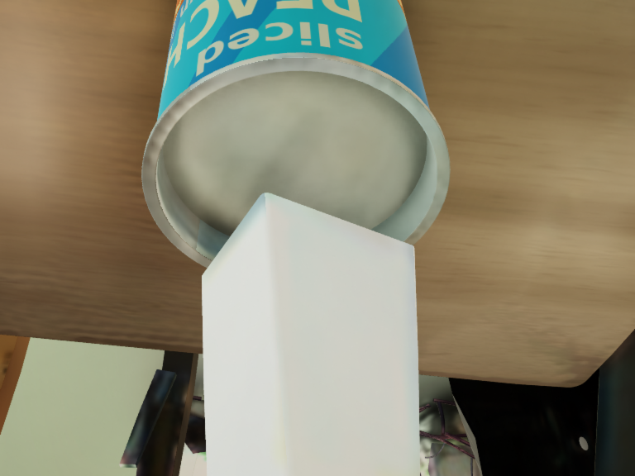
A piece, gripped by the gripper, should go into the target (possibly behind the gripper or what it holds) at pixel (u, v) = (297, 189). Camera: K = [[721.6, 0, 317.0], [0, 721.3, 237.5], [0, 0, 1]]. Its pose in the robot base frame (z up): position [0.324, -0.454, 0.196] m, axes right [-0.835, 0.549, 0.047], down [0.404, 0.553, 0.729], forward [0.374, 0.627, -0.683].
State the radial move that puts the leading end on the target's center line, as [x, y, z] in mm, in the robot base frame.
[-5.7, -10.3, 0.0]
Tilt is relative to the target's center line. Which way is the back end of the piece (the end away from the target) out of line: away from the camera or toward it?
Away from the camera
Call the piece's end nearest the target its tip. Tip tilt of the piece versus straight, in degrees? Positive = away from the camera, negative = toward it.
-4.8°
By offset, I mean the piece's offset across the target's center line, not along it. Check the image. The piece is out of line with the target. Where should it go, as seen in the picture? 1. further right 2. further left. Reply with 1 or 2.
2
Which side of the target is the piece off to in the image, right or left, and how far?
Right, 0.7 mm
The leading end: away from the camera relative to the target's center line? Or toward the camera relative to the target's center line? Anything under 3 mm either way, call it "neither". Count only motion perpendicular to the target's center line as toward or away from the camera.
away
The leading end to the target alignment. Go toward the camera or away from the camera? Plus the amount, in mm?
toward, 11.7 mm
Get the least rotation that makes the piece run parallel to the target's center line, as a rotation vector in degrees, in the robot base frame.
[4, -3, 0]
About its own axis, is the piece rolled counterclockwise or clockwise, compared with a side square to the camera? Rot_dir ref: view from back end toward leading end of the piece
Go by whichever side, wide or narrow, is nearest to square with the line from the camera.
clockwise
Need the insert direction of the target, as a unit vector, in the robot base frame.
[0.00, 0.00, -1.00]
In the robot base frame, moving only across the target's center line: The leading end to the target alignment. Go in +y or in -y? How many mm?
-y, 10.3 mm
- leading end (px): x=303, y=259
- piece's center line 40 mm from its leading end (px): x=310, y=431
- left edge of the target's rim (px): x=157, y=195
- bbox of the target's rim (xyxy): [155, 72, 437, 279]
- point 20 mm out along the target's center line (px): x=300, y=258
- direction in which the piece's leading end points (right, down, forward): [-0.04, -0.78, 0.62]
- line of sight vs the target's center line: 43.0°
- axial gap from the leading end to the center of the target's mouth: 10.1 mm
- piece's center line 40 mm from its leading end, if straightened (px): x=311, y=422
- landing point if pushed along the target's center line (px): x=302, y=226
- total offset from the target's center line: 11.8 mm
